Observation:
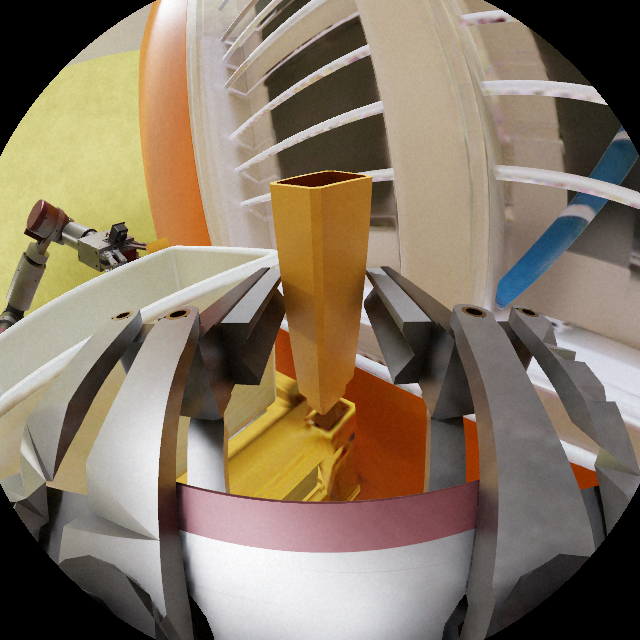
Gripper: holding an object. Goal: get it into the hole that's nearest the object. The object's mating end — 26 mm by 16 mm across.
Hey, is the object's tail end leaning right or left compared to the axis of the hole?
right

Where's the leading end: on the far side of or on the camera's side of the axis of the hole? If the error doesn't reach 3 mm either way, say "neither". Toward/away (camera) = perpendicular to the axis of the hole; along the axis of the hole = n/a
neither

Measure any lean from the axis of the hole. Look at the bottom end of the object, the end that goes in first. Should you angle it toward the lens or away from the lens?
toward

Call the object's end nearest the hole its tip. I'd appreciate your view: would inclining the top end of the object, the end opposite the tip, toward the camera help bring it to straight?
No

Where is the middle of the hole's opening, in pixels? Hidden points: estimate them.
(329, 412)

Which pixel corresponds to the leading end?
(326, 397)

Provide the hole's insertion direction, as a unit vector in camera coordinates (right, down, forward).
[0.14, 0.89, 0.44]

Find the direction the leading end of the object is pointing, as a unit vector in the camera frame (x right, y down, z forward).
[0.02, 0.74, 0.67]

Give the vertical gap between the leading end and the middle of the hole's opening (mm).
16 mm

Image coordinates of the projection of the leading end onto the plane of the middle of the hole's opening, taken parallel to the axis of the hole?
(329, 412)
